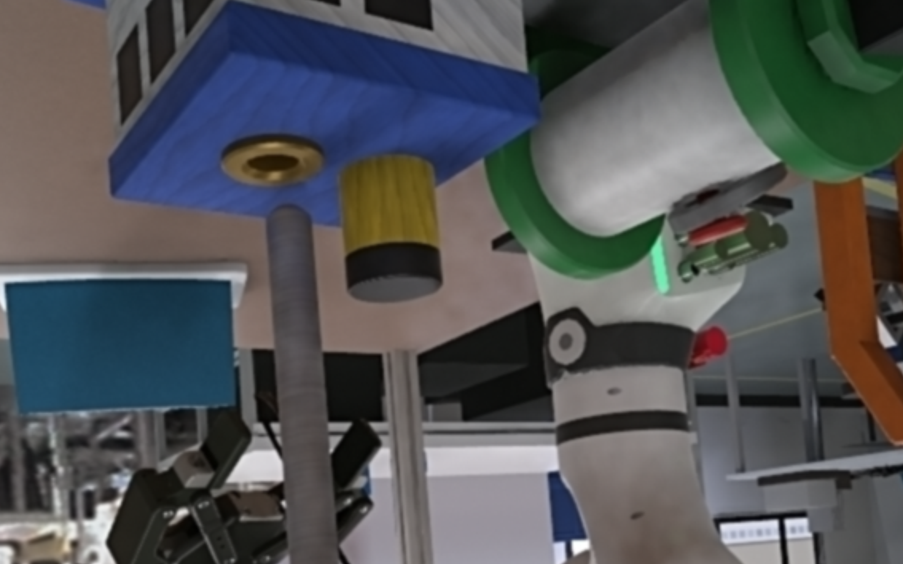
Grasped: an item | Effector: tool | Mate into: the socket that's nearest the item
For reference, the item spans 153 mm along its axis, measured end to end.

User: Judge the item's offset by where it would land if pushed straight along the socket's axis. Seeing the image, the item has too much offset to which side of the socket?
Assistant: The right
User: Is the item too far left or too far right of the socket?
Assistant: right
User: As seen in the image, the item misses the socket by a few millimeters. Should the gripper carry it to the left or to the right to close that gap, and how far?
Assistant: To the left, 2 mm
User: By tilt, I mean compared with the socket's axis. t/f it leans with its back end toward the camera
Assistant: true
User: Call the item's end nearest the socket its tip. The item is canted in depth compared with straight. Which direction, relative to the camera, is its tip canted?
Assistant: Away from the camera
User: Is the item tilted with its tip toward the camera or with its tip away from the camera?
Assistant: It's tilted 7.3° with its tip away from the camera.
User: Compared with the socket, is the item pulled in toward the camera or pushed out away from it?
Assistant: Pushed out
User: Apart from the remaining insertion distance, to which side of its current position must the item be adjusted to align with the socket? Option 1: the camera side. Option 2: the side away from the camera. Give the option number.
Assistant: 1
